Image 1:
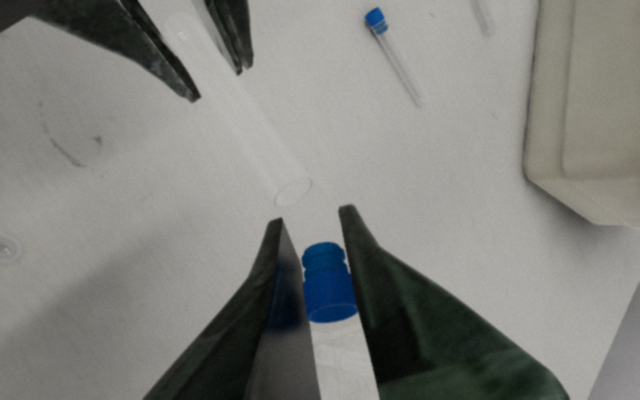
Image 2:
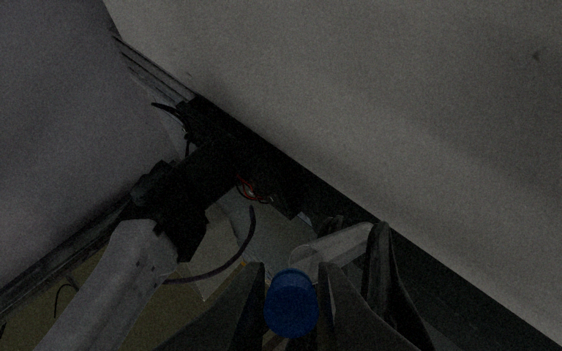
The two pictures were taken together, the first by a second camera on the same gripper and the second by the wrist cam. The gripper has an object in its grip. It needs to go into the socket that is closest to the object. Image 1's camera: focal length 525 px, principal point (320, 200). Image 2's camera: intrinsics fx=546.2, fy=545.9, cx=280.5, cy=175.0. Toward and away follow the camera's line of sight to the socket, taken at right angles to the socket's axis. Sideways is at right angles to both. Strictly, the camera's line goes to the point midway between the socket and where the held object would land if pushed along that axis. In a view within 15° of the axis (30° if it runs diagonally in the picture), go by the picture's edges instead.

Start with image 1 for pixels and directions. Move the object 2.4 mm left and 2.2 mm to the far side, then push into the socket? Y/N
No. That move goes the wrong way. Tilt the object's tail end 21° right and 8° to the far side, pivoting on its leading end. Shift the object 2.4 mm right and 2.2 mm to the far side. Then slide it straight in.
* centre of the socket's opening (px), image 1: (293, 192)
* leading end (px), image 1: (321, 250)
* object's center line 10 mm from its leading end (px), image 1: (328, 287)
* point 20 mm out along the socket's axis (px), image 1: (333, 250)
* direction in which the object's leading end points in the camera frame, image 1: [-0.16, -0.84, 0.51]
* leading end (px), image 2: (291, 286)
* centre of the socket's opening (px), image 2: (307, 264)
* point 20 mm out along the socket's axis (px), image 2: (281, 277)
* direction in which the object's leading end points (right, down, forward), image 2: [0.02, -0.16, 0.99]
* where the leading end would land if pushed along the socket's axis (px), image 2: (315, 272)
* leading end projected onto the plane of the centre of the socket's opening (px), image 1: (284, 194)

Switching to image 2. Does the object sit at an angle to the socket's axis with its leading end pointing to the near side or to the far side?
far side

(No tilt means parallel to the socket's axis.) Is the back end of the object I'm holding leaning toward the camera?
Yes.

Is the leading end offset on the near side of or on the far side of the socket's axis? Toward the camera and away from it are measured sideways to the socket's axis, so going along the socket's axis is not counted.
near side
